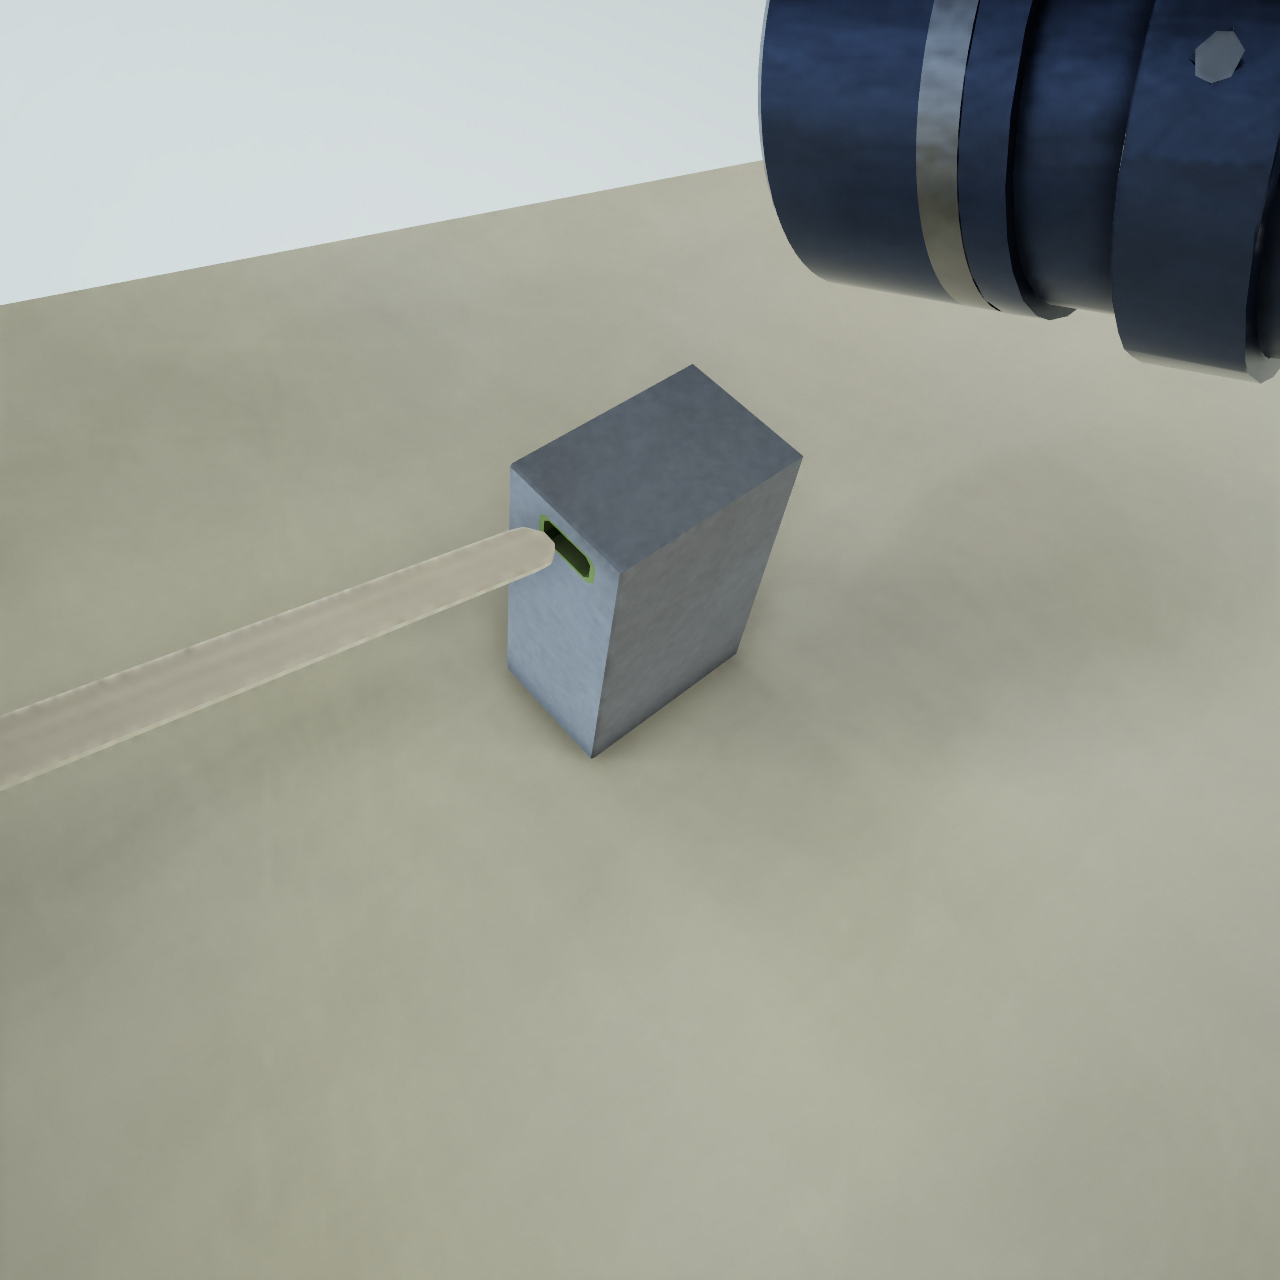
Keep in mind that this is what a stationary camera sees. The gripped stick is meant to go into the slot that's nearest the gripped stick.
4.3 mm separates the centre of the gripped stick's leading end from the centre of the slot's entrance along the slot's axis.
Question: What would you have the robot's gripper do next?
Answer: Swing the gripped stick's tail end 8° down in the image and 15° away from the camera, pivoting on its leading end. Roll it 5° counterclockwise, as seen from its tail end. Shift the gripped stick 2 mm down in the image and 5 mm away from the camera. Then guide it straight in.

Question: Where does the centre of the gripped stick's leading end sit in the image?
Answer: (547, 541)

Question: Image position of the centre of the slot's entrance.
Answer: (566, 549)

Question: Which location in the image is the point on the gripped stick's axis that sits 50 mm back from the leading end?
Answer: (200, 675)

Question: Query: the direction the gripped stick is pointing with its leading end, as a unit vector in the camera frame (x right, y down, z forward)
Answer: [0.67, -0.34, 0.66]

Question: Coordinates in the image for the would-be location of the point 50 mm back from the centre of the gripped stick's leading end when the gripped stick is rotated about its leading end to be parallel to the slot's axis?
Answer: (208, 745)

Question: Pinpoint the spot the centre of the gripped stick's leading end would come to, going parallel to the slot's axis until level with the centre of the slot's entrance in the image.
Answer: (572, 526)

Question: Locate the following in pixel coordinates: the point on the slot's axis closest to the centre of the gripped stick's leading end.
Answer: (542, 563)
